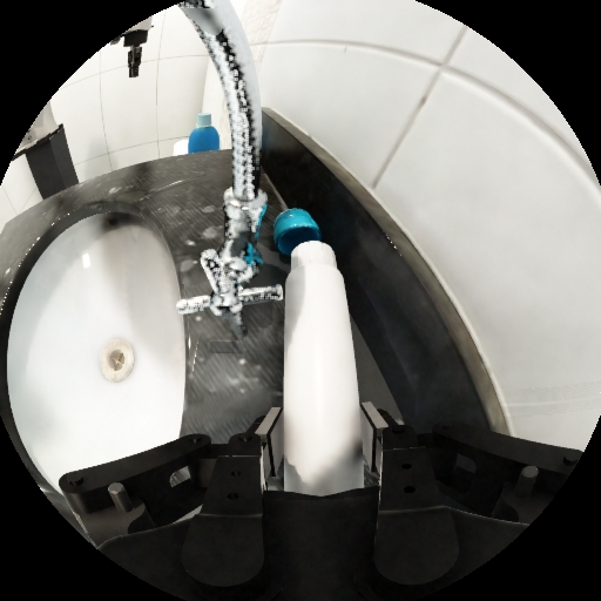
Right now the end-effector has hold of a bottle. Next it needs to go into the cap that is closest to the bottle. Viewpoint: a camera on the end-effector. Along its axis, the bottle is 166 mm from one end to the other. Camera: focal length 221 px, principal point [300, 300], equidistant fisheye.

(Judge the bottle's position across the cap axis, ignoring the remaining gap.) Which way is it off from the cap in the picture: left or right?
Right
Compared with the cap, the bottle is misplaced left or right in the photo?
Right
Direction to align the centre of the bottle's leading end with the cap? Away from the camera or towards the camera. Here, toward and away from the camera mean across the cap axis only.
away
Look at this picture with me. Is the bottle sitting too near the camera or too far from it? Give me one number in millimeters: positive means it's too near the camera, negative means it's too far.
+2.9 mm
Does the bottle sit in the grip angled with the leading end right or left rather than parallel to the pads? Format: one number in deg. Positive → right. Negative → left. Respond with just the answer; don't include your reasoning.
0
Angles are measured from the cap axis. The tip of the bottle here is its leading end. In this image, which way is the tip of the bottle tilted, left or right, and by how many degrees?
Right, 11 degrees
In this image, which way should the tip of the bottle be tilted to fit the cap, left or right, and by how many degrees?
Left, 11 degrees
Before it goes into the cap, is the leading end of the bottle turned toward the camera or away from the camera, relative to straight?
away
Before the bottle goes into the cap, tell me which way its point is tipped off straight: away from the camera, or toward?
Away
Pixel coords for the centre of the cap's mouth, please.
[299, 242]
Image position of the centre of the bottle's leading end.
[312, 256]
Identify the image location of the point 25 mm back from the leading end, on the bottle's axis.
[314, 282]
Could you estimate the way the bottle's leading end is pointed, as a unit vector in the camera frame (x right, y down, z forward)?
[-0.02, -0.84, 0.55]
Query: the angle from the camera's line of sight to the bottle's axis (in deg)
46
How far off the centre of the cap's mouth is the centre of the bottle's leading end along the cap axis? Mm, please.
21.0 mm
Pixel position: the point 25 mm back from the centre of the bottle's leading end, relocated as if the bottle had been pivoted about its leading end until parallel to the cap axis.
[322, 284]
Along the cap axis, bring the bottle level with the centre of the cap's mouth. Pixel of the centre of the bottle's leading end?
[305, 237]
